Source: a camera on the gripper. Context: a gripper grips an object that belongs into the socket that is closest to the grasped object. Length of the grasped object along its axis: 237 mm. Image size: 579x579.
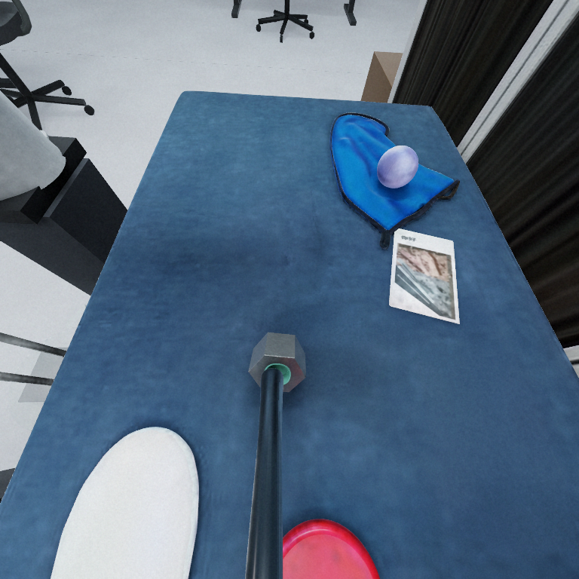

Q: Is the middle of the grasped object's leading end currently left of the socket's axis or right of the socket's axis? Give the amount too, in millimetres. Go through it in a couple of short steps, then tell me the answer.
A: Leading end at (272, 376), socket at (277, 374)
Gap along the axis ≈ 3.1 mm
Pushed straight in, it lands at (272, 373)
Its miss has a component of 4.9 px left
Scale that way ≈ 1.1 px/mm
Offset = 4.9 / 1.1 = 4.5 mm
Final answer: Left, 4.5 mm

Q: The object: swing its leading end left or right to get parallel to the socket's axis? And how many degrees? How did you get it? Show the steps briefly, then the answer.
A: Leading end at (272, 376)
50 mm back along its center line: (270, 432)
If it were straight, that would be at (266, 433)
The difference has a component of 3.7 px right
At about 1.42 px/mm, that's 3.7 / 1.42 = 2.6 mm
Its tail end leans asin(2.6 / 50) = 3° that way, so its leading end points left
Final answer: Right, 3°
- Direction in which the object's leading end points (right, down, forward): [-0.03, -0.47, 0.88]
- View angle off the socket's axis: 50°
